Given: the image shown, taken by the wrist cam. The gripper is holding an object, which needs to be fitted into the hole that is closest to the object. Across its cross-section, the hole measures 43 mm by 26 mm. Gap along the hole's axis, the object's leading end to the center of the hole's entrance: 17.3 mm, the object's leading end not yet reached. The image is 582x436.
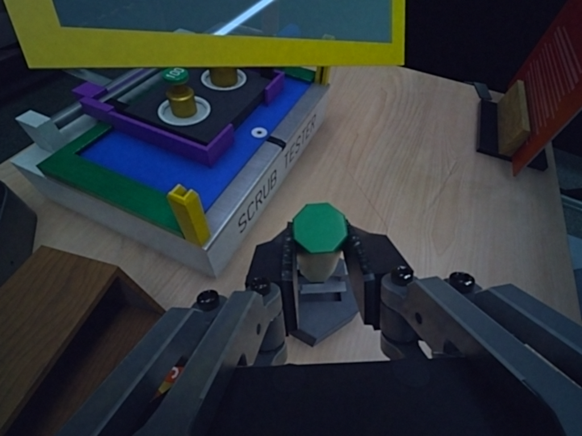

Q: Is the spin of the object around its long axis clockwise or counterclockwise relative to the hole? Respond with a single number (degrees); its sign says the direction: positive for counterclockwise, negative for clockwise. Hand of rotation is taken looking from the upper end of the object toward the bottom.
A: 1
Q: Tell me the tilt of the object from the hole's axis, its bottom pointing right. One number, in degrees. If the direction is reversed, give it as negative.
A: 2
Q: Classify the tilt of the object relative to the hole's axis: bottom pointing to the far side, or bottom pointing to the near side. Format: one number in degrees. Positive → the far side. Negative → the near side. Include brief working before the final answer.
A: Bottom at (316, 276)
50 mm back along its center line: (317, 263)
If it were straight, that would be at (327, 242)
The difference has a component of 21.1 px to the near side
At about 1.45 px/mm, that's 21.1 / 1.45 = 14.6 mm
Its upper end leans asin(14.6 / 50) = 17° that way, so its bottom points to the far side
=> 17
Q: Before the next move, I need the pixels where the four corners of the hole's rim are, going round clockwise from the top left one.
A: (285, 270), (337, 270), (341, 301), (286, 302)
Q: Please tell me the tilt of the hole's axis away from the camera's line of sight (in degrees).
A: 24
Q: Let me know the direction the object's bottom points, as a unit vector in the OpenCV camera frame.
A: [0.07, 0.36, 0.93]
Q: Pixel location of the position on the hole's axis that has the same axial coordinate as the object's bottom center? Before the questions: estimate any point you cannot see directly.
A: (315, 276)
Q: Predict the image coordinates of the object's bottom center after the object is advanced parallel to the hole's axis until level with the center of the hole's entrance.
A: (313, 286)
